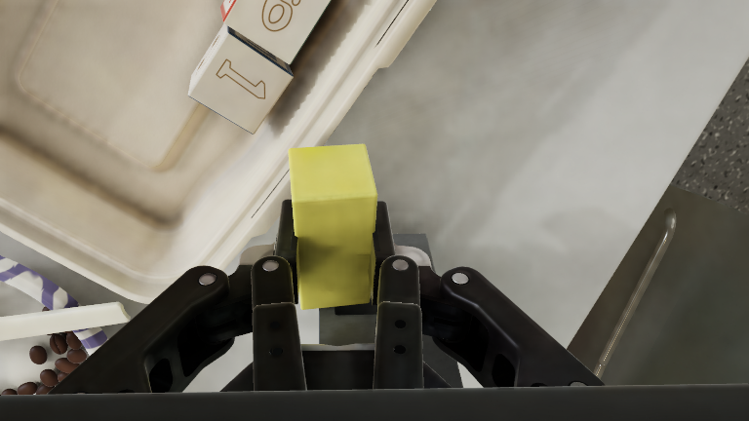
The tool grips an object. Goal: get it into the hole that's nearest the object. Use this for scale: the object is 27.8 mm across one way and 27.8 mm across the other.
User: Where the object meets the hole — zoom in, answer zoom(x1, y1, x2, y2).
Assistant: zoom(180, 110, 440, 370)
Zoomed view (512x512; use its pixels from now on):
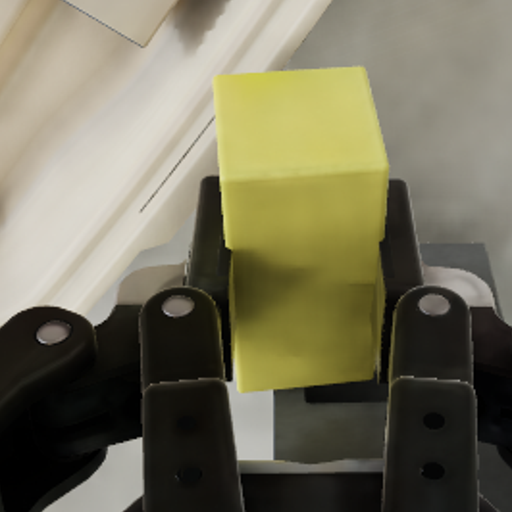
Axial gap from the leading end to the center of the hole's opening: 2.5 mm

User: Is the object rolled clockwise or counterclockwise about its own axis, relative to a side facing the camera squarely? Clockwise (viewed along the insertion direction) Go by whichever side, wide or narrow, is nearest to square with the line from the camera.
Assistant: Counterclockwise

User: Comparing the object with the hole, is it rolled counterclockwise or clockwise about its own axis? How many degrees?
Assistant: 5° counterclockwise

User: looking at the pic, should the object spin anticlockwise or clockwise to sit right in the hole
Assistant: clockwise
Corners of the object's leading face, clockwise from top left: (229, 290), (355, 279), (374, 381), (237, 395)

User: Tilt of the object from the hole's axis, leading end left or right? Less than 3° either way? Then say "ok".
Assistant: ok
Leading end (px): (299, 334)
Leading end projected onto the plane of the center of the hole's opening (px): (299, 342)
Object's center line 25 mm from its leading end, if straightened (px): (300, 244)
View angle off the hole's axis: 44°
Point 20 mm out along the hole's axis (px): (376, 280)

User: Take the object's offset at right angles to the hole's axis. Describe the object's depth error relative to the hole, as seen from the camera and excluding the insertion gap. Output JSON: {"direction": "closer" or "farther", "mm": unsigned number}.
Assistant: {"direction": "farther", "mm": 1.4}

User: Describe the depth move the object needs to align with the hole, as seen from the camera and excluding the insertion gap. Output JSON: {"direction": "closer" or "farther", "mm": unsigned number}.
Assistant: {"direction": "closer", "mm": 1.4}

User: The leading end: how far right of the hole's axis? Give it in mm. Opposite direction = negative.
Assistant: -15.5

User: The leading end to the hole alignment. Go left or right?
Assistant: Right
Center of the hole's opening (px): (372, 349)
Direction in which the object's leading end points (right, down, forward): [-0.05, 0.71, 0.70]

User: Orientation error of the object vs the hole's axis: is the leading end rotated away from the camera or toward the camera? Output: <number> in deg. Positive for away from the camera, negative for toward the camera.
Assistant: 7

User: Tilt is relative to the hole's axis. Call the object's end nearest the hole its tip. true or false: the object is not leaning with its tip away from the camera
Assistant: false

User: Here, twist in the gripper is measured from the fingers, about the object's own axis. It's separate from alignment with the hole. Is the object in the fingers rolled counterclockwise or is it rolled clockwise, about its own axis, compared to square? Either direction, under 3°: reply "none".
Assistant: Counterclockwise
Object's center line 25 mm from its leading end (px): (298, 255)
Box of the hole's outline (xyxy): [301, 301, 448, 403]
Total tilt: 7°
